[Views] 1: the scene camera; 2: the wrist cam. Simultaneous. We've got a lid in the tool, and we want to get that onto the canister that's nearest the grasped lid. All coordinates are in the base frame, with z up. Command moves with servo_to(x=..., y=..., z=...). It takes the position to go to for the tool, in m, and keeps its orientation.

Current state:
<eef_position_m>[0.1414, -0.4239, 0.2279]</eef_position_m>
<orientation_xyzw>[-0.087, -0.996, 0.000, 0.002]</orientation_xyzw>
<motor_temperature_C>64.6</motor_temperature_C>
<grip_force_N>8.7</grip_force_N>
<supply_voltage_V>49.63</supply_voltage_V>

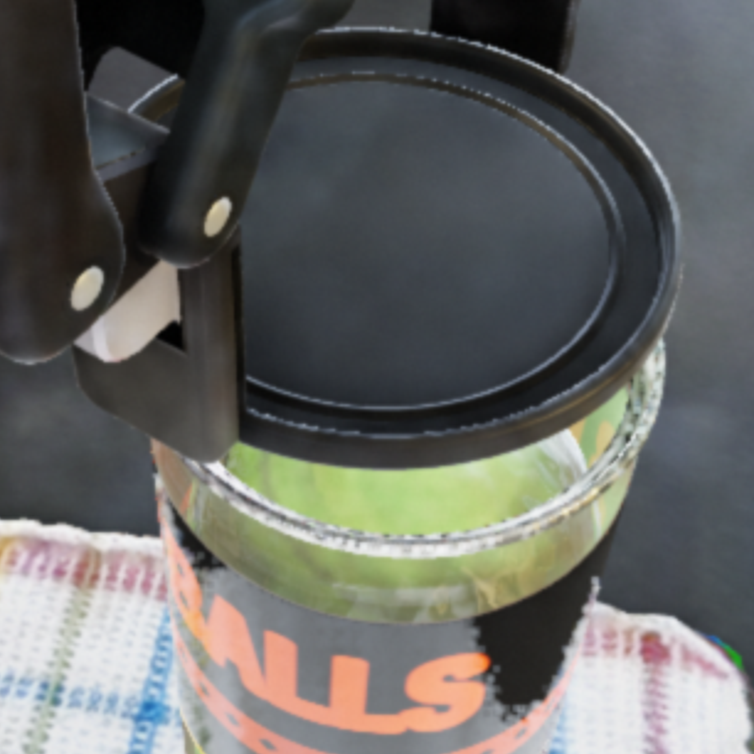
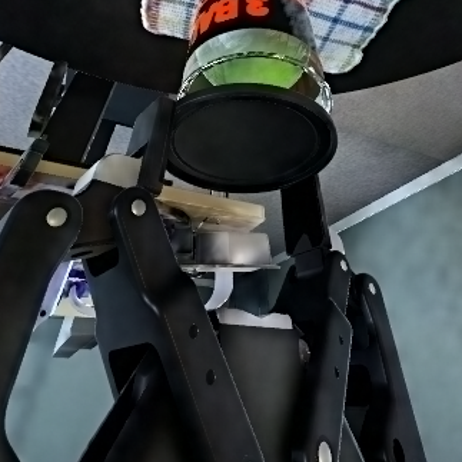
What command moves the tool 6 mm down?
servo_to(x=0.1414, y=-0.4239, z=0.2219)

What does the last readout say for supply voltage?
49.63 V
